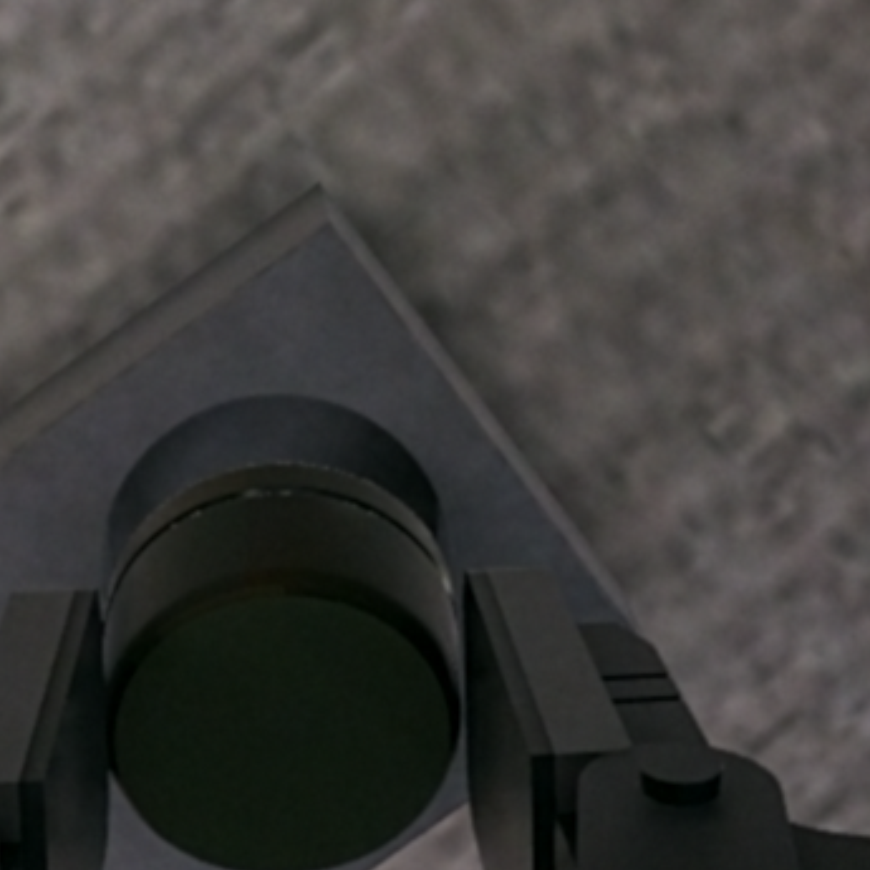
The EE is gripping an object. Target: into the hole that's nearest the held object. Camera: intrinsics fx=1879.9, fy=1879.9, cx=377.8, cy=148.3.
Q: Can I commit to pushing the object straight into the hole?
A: No. Swing the object's back end 11° closer to the camera, pivoting on its leading end. Move the object 3 mm farther from the camera. Then push it straight in.
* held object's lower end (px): (280, 612)
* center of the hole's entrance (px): (276, 562)
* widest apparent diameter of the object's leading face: 346 px
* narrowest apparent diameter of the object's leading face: 293 px
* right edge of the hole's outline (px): (449, 550)
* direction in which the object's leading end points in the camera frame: [-0.06, -0.34, 0.94]
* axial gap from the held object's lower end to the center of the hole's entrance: 20 mm
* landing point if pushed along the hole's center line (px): (276, 532)
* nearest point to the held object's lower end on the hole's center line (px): (280, 645)
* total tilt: 11°
